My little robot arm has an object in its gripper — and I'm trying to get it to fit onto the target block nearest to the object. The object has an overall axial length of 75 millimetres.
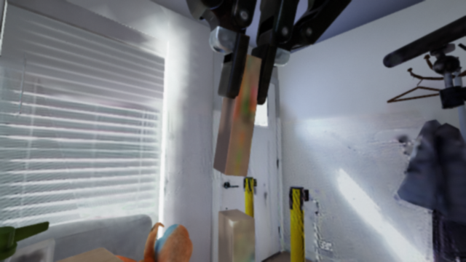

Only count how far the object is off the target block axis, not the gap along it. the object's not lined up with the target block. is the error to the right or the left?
to the left
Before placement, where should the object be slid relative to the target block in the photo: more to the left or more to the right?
It should be slid more to the right.
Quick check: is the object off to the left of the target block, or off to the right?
It's off to the left.
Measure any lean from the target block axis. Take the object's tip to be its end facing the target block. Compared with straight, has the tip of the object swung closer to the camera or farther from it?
farther
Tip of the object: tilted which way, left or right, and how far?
8.7° to the left
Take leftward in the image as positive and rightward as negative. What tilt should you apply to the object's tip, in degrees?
-8.7°
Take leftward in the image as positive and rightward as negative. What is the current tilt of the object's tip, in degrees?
8.7°
